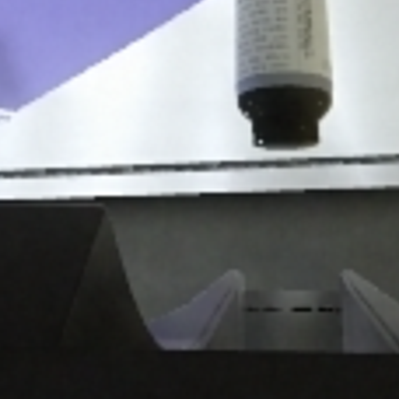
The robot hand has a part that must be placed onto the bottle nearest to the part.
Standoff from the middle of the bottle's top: 30.6 mm
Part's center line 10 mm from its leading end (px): [293, 347]
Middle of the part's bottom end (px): [291, 291]
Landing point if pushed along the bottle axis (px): [286, 142]
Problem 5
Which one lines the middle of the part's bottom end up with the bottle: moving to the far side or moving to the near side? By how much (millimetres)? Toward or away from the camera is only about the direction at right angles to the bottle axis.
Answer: Unclear from this view: somewhere between 8.0 mm to the near side and 9.0 mm to the far side. A closer look or another angle would help.
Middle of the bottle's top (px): [286, 143]
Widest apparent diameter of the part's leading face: 100 px
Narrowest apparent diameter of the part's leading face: 2 px
